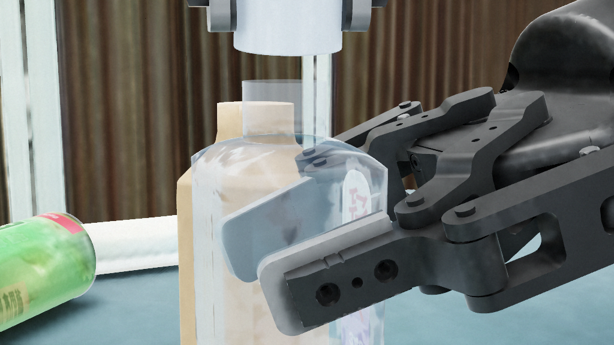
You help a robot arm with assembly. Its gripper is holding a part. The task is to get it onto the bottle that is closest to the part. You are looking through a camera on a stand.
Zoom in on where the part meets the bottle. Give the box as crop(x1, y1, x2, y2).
crop(180, 0, 430, 250)
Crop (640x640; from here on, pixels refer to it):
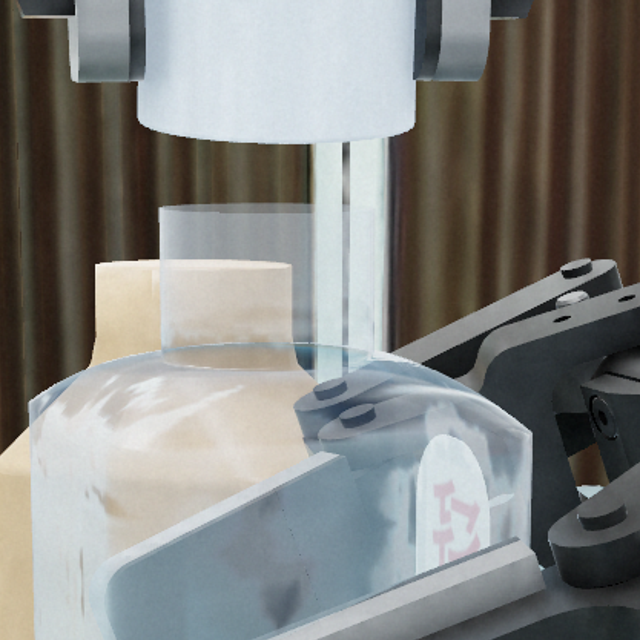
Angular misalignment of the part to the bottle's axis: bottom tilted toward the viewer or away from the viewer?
Away
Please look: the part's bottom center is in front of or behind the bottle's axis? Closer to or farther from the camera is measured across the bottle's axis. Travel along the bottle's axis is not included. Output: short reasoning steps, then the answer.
Bottom at (276, 122), bottle at (266, 354)
Gap along the axis ≈ 25.7 mm
Pushed straight on, it lands at (277, 363)
Its miss has a component of 8.9 px toward the viewer
Scale that way ≈ 1.1 px/mm
Offset = 8.9 / 1.1 = 8.1 mm
=> In front
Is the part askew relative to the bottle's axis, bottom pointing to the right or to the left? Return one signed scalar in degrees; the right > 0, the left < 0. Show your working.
Bottom at (276, 122)
10 mm back along its center line: (277, 26)
If it were straight, that would be at (276, 26)
The difference has a component of 1.6 px to the right
At about 9.52 px/mm, that's 1.6 / 9.52 = 0.2 mm
Its top leans asin(0.2 / 10) = 1° that way, so its bottom points to the left
=> -1
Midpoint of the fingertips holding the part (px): (271, 11)
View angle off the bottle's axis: 83°
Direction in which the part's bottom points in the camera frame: [-0.02, 0.95, 0.31]
